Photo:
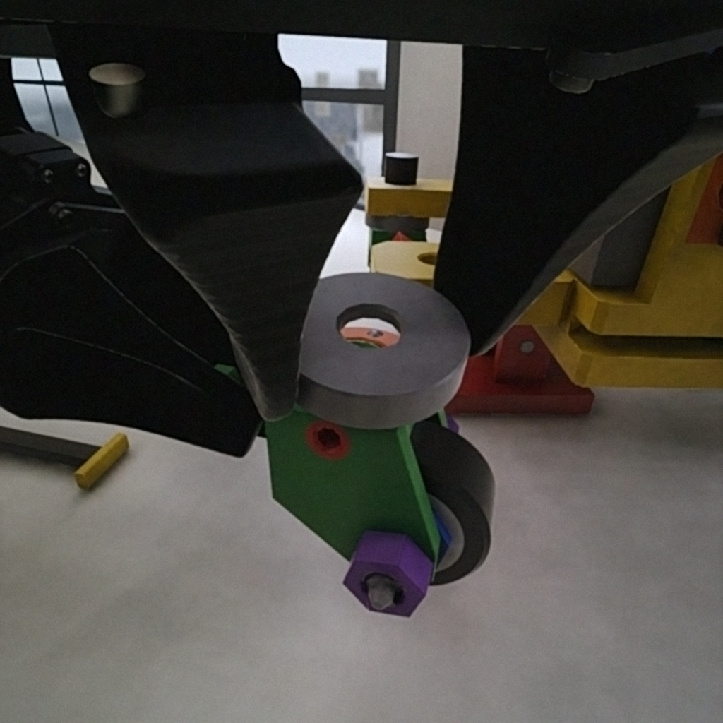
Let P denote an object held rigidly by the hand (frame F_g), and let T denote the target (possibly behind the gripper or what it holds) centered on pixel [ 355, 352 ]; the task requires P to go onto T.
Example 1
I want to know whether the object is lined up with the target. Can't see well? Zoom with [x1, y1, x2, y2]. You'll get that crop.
[260, 200, 570, 510]
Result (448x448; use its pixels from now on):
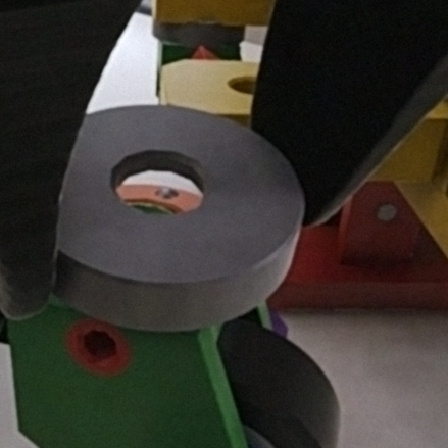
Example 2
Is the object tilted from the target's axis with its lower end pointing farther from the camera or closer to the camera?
Farther
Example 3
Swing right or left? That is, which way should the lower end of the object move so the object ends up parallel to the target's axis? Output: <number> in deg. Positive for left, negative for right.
-2
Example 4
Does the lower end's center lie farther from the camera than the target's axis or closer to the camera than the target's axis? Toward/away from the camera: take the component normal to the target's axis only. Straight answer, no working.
Closer
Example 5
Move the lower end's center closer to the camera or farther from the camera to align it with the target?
Farther
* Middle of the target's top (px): [137, 220]
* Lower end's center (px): [157, 227]
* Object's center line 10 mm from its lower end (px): [161, 182]
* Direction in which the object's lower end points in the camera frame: [-0.06, 0.73, 0.68]
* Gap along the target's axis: 8.7 mm
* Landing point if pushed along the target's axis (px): [155, 269]
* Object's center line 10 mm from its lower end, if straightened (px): [158, 175]
